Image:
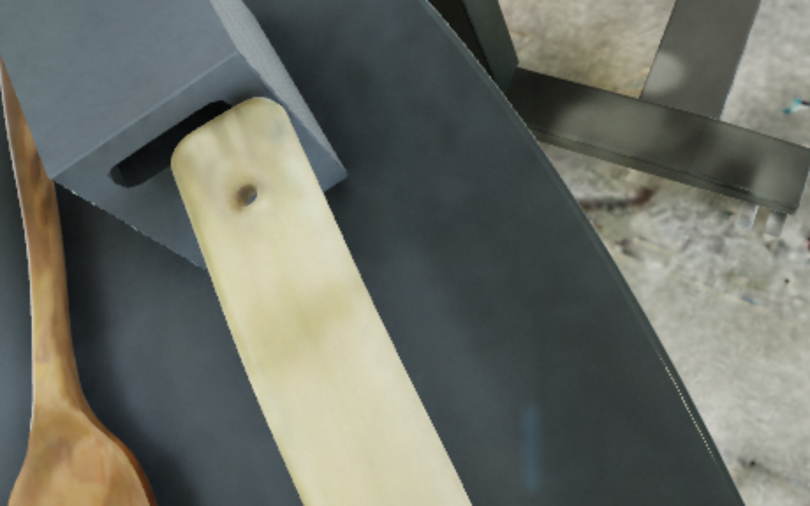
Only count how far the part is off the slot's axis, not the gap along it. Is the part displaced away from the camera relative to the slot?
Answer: No
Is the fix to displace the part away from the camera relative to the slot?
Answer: Yes
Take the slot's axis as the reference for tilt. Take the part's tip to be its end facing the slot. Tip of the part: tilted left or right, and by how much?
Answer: Right by 3°
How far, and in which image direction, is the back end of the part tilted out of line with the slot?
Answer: 3° to the left
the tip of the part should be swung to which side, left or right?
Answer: left
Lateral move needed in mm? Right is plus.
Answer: -10.4 mm
